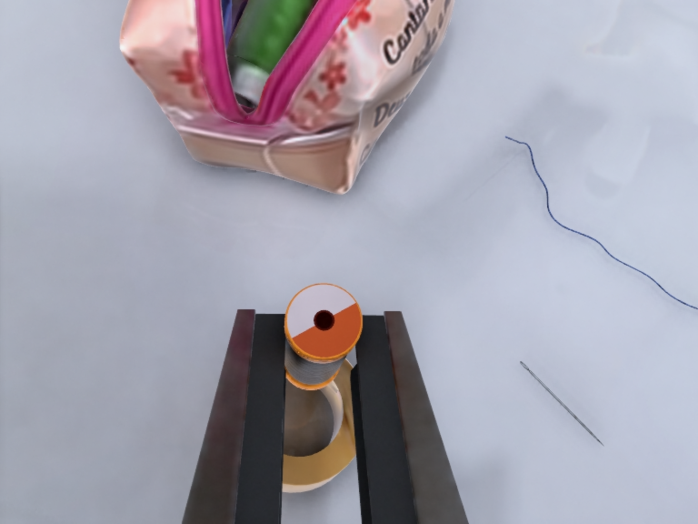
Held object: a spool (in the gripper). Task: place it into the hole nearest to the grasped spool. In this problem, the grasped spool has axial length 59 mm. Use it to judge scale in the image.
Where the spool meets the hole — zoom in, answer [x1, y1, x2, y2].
[150, 240, 410, 500]
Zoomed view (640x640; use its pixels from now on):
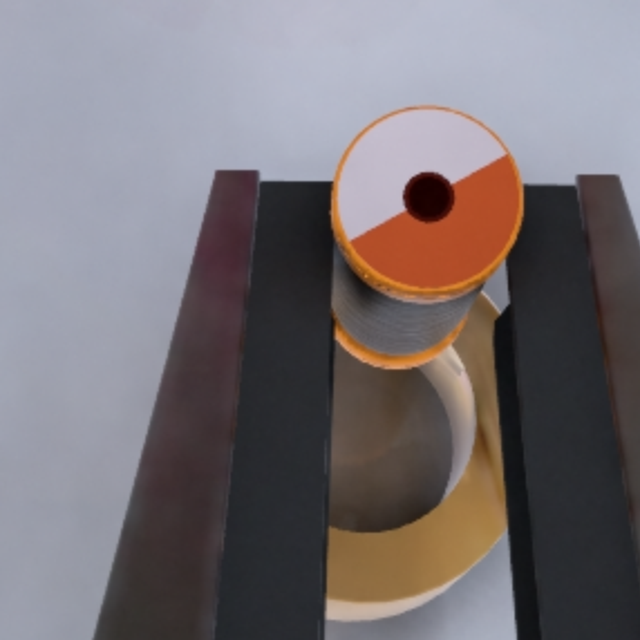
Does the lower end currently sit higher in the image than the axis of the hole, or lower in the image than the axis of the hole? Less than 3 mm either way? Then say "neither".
Higher
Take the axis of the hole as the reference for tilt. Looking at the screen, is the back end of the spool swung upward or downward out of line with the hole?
downward
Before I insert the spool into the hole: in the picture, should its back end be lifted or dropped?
Lifted
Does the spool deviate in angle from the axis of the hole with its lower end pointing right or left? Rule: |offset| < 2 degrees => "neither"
Right
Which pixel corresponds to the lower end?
(395, 296)
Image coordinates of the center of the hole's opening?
(363, 414)
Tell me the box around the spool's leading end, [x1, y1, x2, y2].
[322, 224, 468, 369]
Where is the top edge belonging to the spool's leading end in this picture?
(397, 224)
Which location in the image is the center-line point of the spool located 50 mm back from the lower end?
(422, 215)
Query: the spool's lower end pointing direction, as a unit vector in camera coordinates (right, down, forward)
[-0.10, 0.28, 0.96]
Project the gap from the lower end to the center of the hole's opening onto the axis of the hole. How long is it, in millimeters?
Hard to tell from nearly end-on: about 0 to 24 mm. A side view would help.
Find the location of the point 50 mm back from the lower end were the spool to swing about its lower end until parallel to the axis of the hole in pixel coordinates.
(452, 166)
